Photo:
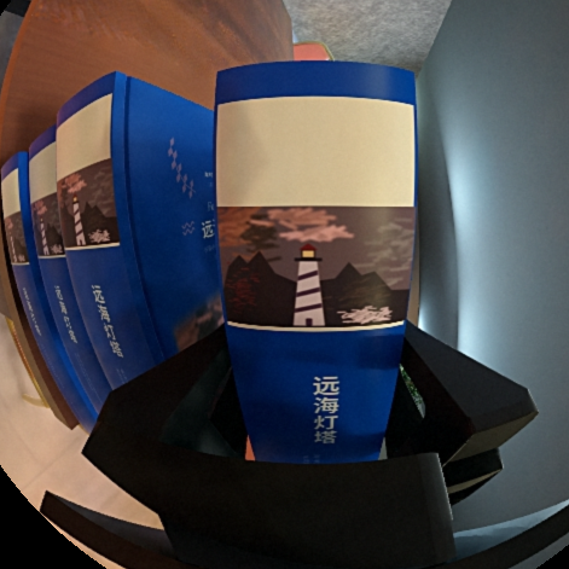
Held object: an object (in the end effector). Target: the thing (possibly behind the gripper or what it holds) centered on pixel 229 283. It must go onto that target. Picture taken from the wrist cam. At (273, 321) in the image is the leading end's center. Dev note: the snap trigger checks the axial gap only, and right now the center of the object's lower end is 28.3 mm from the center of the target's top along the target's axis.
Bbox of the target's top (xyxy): [115, 69, 284, 488]
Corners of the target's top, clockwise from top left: (115, 69), (257, 132), (284, 356), (221, 488)
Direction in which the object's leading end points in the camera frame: [-1.00, 0.00, -0.02]
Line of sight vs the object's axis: 81.0 degrees
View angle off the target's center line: 61.4 degrees
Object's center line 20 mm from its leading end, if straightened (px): (306, 322)
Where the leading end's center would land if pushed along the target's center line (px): (230, 319)
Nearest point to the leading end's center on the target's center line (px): (272, 283)
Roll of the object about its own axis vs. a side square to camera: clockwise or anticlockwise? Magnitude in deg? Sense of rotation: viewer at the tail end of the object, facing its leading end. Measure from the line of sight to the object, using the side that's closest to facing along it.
Anticlockwise, 28.6 degrees
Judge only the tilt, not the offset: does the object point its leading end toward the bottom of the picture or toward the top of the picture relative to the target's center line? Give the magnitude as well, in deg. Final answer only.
Up, 0.8 degrees
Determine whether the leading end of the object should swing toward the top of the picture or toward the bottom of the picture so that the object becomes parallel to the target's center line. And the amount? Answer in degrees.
Down, 0.8 degrees
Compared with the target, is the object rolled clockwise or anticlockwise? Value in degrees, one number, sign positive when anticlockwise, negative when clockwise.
0.6
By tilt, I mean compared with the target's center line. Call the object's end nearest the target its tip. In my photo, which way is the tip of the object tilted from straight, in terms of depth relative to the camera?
Toward the camera
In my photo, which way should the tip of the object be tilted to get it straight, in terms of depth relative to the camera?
Away from the camera
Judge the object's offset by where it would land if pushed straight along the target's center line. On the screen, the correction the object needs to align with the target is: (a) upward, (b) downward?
(a) upward
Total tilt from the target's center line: 10.5 degrees
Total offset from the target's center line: 22.5 mm
